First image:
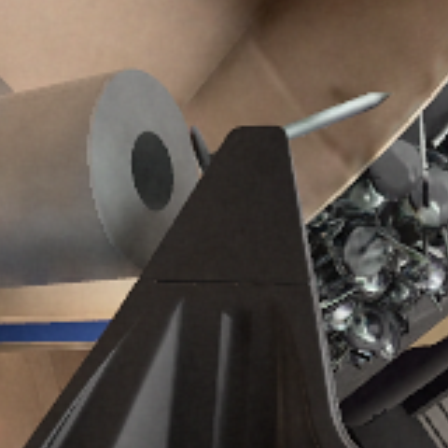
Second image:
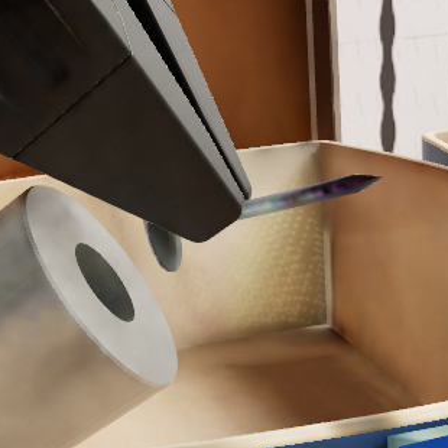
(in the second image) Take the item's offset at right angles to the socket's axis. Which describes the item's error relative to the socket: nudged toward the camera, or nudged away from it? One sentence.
It's nudged away from the camera.
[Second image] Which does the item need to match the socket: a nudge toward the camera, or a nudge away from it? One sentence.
It needs a nudge toward the camera.
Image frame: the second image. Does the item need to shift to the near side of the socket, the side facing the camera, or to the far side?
near
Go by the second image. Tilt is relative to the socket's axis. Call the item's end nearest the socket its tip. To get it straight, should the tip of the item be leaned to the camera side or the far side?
Lean it 7° to the camera side.
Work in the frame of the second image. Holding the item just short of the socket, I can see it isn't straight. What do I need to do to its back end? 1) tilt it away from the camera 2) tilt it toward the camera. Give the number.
1
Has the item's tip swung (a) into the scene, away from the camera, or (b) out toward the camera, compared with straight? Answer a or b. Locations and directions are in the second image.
a
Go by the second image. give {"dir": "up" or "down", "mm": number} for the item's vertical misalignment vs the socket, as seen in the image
{"dir": "up", "mm": 2.3}
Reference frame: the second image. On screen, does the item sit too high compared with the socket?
Yes
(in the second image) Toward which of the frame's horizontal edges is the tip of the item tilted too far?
Toward the top edge
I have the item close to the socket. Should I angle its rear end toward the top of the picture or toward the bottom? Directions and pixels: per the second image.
Top
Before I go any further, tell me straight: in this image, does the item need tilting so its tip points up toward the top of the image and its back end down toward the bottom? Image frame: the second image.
No
